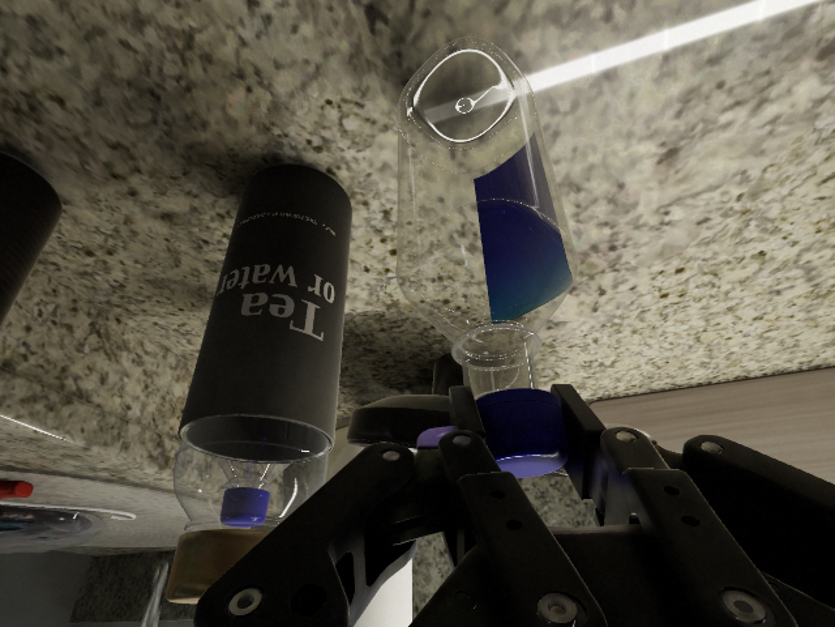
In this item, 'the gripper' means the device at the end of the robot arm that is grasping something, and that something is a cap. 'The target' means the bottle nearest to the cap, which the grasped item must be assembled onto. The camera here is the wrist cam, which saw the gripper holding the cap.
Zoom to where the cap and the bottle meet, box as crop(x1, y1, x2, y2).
crop(430, 330, 610, 510)
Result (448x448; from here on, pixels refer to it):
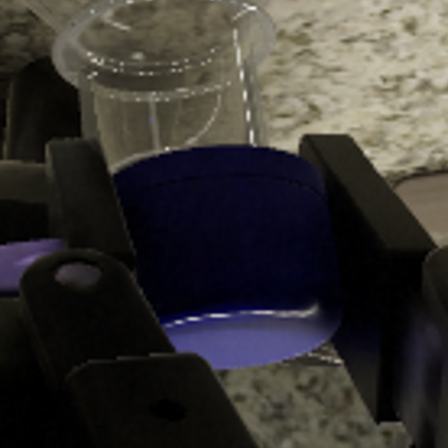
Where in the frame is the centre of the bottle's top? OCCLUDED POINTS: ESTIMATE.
(179, 183)
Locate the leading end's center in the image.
(207, 192)
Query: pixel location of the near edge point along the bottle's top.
(173, 144)
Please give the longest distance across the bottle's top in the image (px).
189 px
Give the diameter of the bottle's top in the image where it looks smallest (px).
73 px
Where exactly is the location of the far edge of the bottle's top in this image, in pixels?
(185, 217)
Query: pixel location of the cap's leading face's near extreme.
(202, 144)
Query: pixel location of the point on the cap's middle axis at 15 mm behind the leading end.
(223, 304)
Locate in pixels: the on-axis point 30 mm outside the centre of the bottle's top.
(208, 415)
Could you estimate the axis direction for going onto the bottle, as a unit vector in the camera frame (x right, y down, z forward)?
[-0.02, -0.83, 0.56]
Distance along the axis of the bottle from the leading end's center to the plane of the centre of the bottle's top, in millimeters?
2.3 mm
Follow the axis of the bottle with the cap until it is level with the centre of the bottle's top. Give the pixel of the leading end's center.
(205, 176)
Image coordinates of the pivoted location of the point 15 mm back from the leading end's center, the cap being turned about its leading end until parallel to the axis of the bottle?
(223, 304)
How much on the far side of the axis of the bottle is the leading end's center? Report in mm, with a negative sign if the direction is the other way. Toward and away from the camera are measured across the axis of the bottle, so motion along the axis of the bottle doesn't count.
-1.6
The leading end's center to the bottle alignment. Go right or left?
Left
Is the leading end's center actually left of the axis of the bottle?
No
